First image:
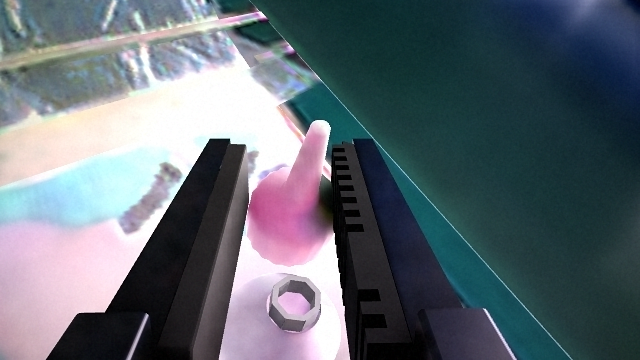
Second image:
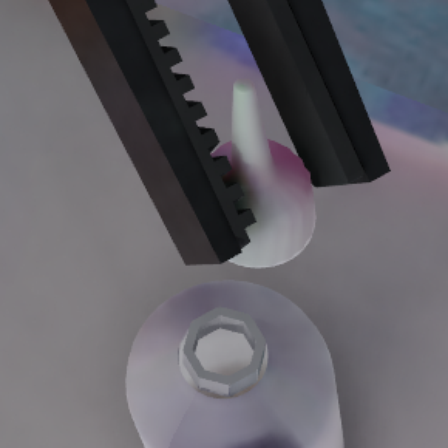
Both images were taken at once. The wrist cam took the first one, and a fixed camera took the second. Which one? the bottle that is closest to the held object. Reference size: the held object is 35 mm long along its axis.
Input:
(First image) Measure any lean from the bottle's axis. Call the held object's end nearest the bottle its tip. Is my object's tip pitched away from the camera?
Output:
Yes.
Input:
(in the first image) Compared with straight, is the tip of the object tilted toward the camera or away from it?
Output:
The tip is tilted 12° away from the camera.
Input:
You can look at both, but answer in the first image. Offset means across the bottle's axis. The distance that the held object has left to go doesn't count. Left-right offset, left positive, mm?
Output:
6.4 mm
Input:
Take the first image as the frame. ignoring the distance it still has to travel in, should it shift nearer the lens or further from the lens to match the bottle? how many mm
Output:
further from the lens, 5.8 mm
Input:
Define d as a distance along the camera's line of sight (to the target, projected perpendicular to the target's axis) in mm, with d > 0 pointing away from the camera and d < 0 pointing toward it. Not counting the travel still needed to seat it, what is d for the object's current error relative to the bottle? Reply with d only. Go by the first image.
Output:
-5.8
